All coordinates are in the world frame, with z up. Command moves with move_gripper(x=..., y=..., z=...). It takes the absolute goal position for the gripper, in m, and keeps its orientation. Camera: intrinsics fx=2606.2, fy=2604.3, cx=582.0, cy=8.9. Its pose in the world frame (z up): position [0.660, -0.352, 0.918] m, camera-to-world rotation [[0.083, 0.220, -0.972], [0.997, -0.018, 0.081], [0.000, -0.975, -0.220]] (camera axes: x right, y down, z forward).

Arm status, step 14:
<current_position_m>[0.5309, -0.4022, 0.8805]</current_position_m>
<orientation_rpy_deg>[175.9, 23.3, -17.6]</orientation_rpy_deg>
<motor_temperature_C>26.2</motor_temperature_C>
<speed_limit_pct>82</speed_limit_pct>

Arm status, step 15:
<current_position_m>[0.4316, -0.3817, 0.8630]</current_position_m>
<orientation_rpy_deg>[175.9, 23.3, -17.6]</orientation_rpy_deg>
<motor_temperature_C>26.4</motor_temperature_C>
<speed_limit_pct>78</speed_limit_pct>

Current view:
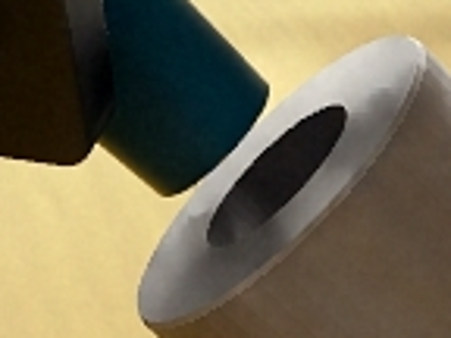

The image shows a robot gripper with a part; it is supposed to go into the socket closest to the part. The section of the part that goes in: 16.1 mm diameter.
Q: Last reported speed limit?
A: 78%
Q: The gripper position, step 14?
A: [0.5309, -0.4022, 0.8805]
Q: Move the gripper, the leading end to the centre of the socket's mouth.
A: move_gripper(x=0.4319, y=-0.3765, z=0.8599)
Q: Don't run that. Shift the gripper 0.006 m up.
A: move_gripper(x=0.4316, y=-0.3817, z=0.8690)
